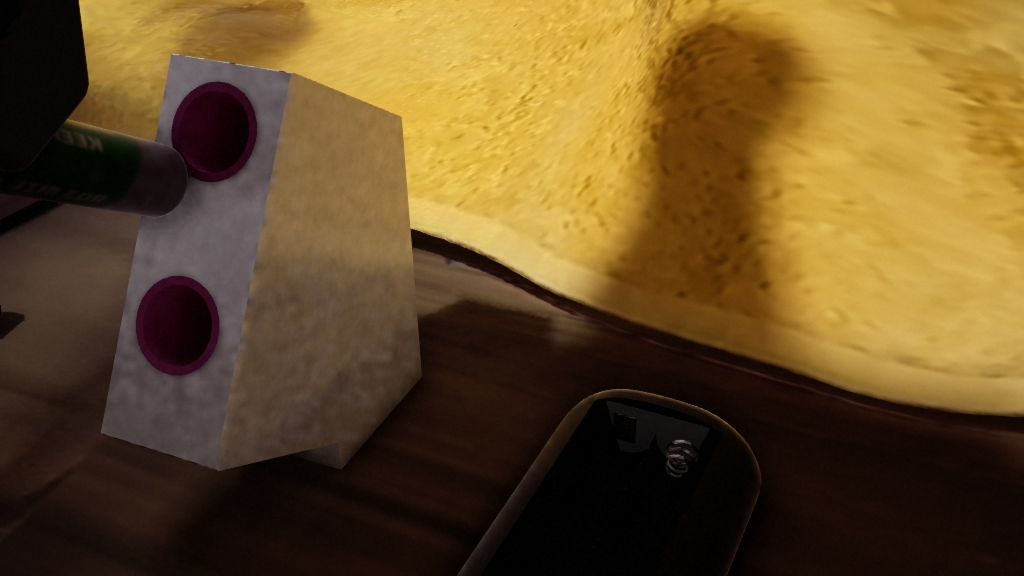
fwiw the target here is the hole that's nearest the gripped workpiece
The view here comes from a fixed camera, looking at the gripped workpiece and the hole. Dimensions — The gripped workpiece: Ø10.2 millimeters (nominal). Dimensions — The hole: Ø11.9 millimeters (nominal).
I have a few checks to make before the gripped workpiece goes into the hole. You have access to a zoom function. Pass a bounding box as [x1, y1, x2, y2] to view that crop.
[0, 0, 320, 320]
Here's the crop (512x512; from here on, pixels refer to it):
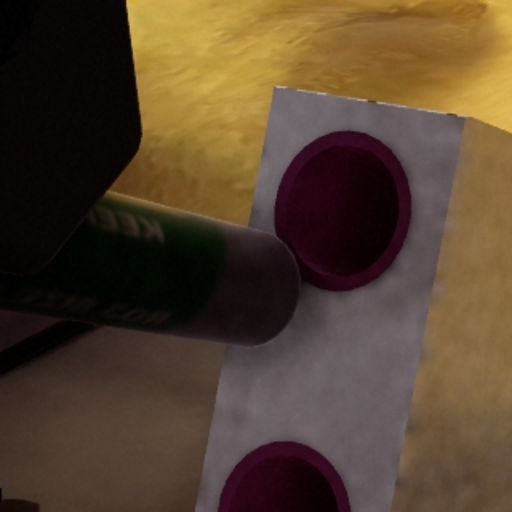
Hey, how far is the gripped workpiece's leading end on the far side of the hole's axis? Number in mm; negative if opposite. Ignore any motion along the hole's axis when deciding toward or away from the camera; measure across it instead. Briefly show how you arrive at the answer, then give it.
Leading end at [255, 290], hole at [341, 210]
Gap along the axis ≈ 5.3 mm
Pushed straight in, it lands at [293, 296]
Its miss has a component of 29.8 px away from the camera
Scale that way ≈ 9.35 px/mm
Offset = 29.8 / 9.35 = 3.2 mm
Answer: 3.2
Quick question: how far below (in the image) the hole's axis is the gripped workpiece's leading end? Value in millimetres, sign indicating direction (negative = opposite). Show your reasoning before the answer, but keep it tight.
Leading end at [255, 290], hole at [341, 210]
Gap along the axis ≈ 5.3 mm
Pushed straight in, it lands at [293, 296]
Its miss has a component of 94.6 px down in the image
Scale that way ≈ 11.14 px/mm
Offset = 94.6 / 11.14 = 8.5 mm
Answer: 8.5
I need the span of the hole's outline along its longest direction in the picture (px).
133
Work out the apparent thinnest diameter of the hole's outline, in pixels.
111
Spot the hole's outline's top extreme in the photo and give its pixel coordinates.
[355, 145]
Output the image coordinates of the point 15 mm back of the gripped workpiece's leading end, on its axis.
[133, 264]
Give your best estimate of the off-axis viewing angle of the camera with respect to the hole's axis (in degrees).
36
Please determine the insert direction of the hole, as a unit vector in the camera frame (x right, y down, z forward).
[0.33, 0.02, 0.94]
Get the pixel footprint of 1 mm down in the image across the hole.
11.2
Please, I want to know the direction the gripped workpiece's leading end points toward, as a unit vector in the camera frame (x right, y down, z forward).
[0.33, 0.04, 0.94]
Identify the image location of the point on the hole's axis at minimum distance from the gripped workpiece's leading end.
[305, 201]
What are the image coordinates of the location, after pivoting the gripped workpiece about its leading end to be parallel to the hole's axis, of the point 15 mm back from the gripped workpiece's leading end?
[132, 267]
